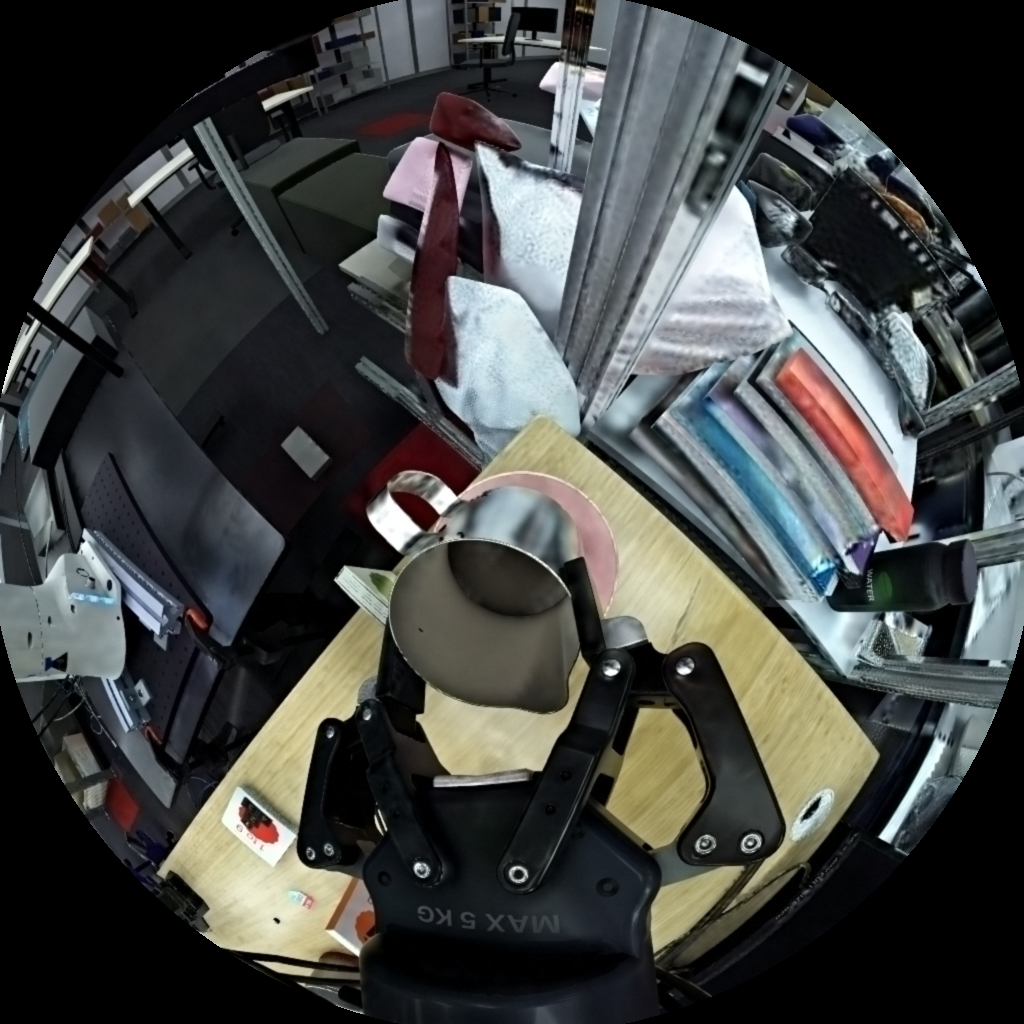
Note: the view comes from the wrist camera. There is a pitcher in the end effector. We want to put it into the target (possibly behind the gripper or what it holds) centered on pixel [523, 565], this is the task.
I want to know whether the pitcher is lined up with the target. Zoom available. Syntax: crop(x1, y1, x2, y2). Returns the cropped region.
crop(340, 390, 680, 730)
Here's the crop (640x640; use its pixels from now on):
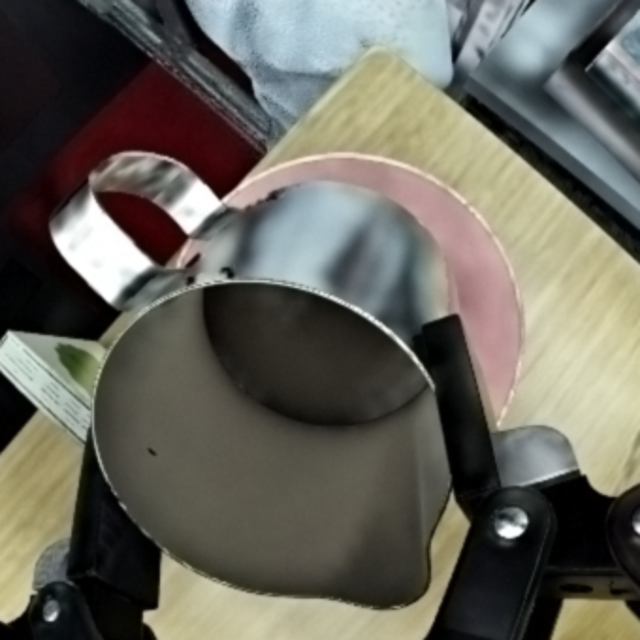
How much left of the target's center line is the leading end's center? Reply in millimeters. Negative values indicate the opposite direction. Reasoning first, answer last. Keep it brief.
Leading end at (326, 311), target at (346, 330)
Gap along the axis ≈ 29.8 mm
Pushed straight in, it lands at (324, 318)
Its miss has a component of 22.2 px left
Scale that way ≈ 2.96 px/mm
Offset = 22.2 / 2.96 = 7.5 mm
Final answer: +7.5
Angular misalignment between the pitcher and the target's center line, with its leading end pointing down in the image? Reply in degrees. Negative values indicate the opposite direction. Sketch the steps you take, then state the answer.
Leading end at (326, 311)
50 mm back along its center line: (295, 383)
If it were straight, that would be at (332, 294)
The difference has a component of 88.5 px down in the image
At about 4.47 px/mm, that's 88.5 / 4.47 = 19.8 mm
Its rear end leans asin(19.8 / 50) = 23° that way, so its leading end points up in the image
Final answer: -23
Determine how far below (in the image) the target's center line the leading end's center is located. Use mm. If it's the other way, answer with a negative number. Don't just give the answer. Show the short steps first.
Leading end at (326, 311), target at (346, 330)
Gap along the axis ≈ 29.8 mm
Pushed straight in, it lands at (324, 318)
Its miss has a component of 11.9 px up in the image
Scale that way ≈ 2.95 px/mm
Offset = 11.9 / 2.95 = 4.0 mm
Final answer: -4.0
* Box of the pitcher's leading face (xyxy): [201, 181, 458, 427]
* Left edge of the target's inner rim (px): (166, 328)
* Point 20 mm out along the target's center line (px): (349, 327)
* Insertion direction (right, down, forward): [-0.02, 0.20, 0.98]
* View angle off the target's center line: 4°
